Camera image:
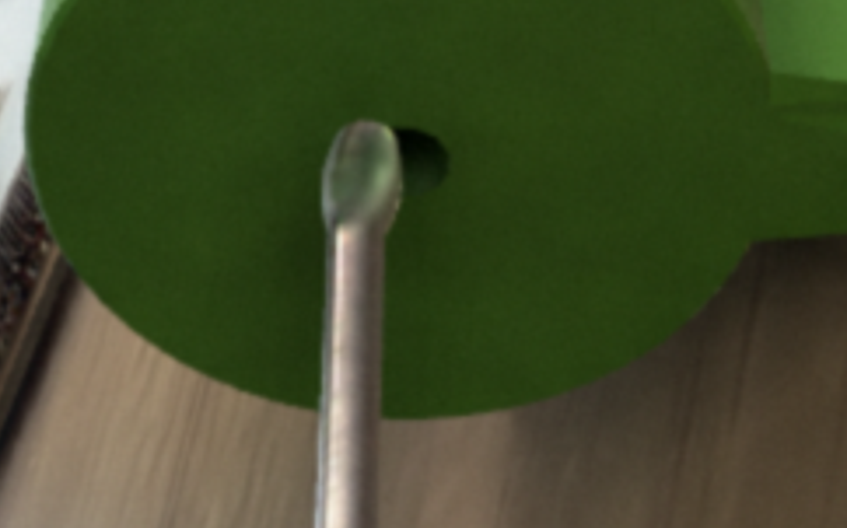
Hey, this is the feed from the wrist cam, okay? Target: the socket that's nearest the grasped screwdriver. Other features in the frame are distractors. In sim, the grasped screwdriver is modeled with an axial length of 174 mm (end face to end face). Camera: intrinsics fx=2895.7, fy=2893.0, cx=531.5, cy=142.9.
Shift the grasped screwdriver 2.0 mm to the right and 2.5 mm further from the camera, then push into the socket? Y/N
No. Tilt the grasped screwdriver's rear end 8° nearer to the camera, pivoting on its leading end. Then make that move, and guide it straight in.
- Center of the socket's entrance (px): (402, 163)
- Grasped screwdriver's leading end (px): (365, 138)
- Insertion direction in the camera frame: [-0.02, -0.65, 0.76]
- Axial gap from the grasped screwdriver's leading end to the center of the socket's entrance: 1.0 mm
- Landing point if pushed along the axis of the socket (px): (365, 126)
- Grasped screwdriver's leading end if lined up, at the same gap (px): (402, 175)
